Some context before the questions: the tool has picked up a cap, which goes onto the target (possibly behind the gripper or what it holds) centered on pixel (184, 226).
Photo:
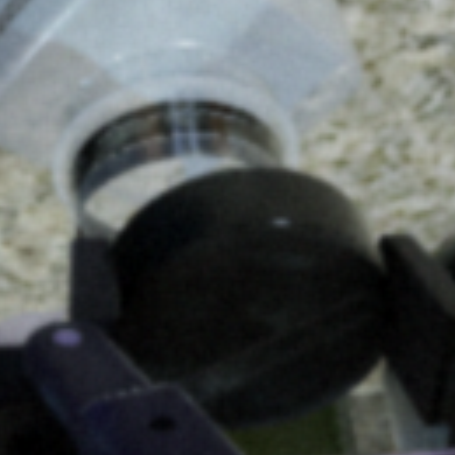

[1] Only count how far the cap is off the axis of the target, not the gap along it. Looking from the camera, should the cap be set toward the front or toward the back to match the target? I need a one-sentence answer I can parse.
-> It should be set toward the back.
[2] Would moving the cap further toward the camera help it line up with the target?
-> No
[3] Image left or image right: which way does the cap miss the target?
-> Image right
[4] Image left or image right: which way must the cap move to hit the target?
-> Image left
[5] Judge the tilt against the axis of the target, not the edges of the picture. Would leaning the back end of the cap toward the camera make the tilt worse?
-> Yes
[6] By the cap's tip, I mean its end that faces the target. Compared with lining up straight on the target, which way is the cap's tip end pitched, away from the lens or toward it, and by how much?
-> Away from the lens, 13°
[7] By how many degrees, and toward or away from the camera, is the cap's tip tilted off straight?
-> 13 degrees, away from the camera.
